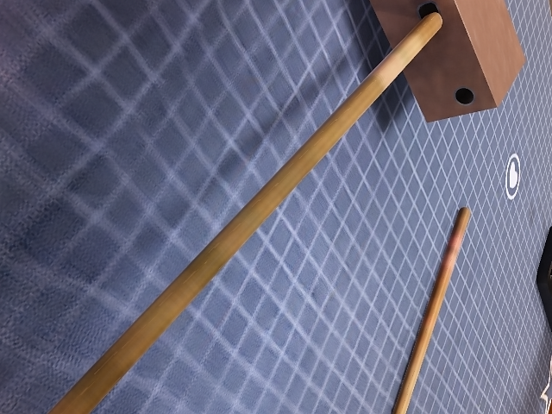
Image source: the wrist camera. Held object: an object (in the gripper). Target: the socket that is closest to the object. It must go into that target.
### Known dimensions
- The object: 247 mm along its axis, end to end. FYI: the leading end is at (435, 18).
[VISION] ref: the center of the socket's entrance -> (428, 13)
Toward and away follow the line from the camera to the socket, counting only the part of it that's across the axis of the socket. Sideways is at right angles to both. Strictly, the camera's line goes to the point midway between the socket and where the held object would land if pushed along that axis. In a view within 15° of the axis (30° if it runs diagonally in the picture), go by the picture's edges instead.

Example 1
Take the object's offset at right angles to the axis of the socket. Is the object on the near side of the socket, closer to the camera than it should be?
Yes
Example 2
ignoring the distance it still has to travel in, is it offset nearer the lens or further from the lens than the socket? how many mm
nearer the lens, 2.9 mm
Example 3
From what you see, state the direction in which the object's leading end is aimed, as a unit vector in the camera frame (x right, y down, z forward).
[0.56, -0.62, 0.55]
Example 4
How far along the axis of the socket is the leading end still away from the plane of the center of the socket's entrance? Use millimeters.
4.6 mm
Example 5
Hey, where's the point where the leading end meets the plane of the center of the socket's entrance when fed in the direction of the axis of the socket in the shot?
(439, 14)
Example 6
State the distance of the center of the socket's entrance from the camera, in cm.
23.8 cm
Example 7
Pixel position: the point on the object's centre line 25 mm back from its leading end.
(409, 46)
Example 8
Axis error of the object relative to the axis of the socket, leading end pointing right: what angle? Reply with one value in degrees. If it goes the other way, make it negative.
1
